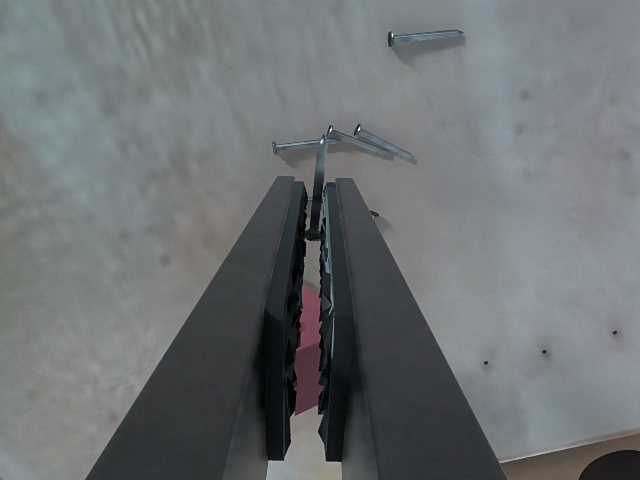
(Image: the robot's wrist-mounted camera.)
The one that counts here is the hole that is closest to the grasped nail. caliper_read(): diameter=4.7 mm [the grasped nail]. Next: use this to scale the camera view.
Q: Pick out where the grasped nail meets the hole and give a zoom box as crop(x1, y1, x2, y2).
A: crop(120, 60, 500, 440)
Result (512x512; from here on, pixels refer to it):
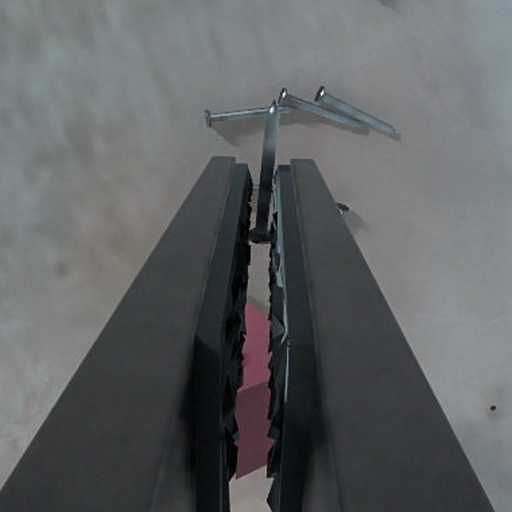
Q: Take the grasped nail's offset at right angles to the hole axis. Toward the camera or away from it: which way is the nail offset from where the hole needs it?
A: Toward
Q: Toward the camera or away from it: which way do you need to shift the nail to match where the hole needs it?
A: Away
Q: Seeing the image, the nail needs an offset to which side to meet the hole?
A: The left
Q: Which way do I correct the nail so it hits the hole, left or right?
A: left
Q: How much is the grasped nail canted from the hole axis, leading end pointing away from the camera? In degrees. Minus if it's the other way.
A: +11
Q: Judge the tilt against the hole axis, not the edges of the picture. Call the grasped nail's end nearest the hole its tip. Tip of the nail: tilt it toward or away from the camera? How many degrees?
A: Toward, 11°
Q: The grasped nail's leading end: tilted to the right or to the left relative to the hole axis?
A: Left
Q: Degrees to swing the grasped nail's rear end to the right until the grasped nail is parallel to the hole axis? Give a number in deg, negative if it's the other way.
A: -6
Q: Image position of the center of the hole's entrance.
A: (239, 360)
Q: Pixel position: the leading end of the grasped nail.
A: (260, 237)
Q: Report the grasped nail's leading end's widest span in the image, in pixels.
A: 27 px
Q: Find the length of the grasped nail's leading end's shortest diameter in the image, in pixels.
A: 14 px
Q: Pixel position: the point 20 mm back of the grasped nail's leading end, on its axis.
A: (271, 125)
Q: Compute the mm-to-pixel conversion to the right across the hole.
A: 4.7
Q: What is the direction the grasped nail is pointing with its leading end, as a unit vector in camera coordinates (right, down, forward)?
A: [-0.10, 0.85, 0.53]
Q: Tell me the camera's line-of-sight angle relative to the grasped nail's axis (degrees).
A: 59°
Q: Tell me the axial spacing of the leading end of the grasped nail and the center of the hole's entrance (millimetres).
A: 31.4 mm
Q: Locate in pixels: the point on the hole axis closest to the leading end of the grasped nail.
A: (233, 219)
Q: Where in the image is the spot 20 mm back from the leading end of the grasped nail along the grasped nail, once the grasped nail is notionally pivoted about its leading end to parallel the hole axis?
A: (257, 119)
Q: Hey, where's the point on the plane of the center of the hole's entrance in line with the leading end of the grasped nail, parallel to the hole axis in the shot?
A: (263, 389)
